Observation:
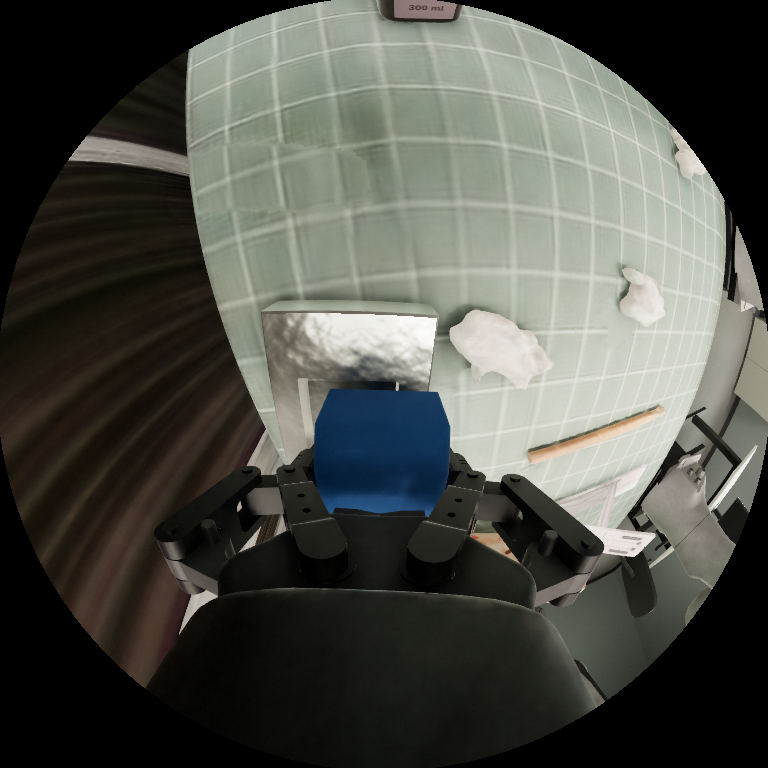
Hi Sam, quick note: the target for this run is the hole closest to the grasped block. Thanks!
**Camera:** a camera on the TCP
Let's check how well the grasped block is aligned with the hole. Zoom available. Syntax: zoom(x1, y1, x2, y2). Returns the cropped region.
zoom(190, 240, 520, 570)
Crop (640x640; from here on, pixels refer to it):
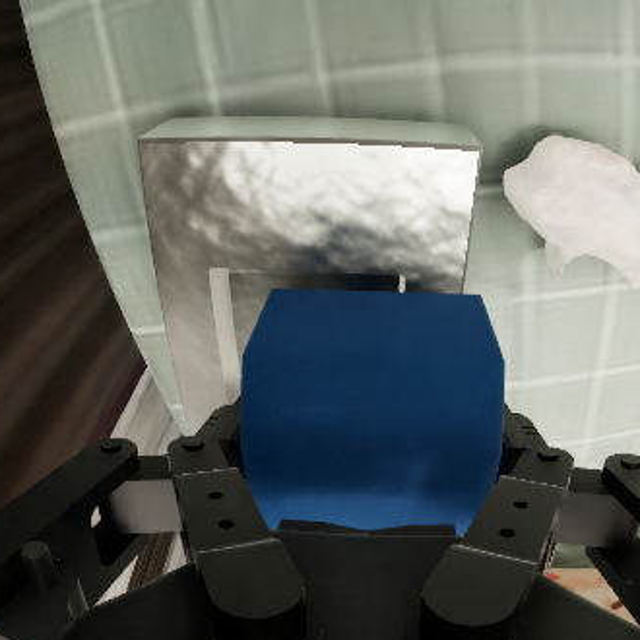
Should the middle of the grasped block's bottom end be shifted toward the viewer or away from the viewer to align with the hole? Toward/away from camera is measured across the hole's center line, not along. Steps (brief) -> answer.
Leading end at (374, 379), hole at (307, 352)
Gap along the axis ≈ 19.4 mm
Pushed straight in, it lands at (374, 344)
Its miss has a component of 14.7 px toward the viewer
Scale that way ≈ 2.24 px/mm
Offset = 14.7 / 2.24 = 6.6 mm
Final answer: away
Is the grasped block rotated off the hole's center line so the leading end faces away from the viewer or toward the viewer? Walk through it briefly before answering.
If it were straight, the grasped block would be seen about 40° from end-on
It's seen about 36° from end-on
Its rear end leans 40 - 36 = 4° toward the viewer, so its leading end points away from the viewer
Final answer: away
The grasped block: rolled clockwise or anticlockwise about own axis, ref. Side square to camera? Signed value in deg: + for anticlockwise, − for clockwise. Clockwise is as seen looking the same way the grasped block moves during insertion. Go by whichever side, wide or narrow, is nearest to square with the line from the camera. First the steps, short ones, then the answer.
Across its leading end, its midline runs from (277, 375) to (471, 380)
Square to the camera, that would run from (277, 374) to (470, 381)
So it's rolled about 1° anticlockwise
Final answer: 1
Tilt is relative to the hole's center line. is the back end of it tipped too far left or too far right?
left
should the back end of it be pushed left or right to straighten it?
right
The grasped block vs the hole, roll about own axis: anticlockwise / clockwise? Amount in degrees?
anticlockwise, 1 degree
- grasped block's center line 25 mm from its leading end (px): (372, 430)
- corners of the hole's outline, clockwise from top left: (208, 267), (405, 275), (392, 421), (229, 412)
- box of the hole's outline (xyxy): [208, 267, 405, 421]
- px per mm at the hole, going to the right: 2.8
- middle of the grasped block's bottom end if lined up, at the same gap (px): (300, 387)
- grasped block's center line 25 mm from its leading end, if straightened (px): (373, 434)
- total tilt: 4 degrees
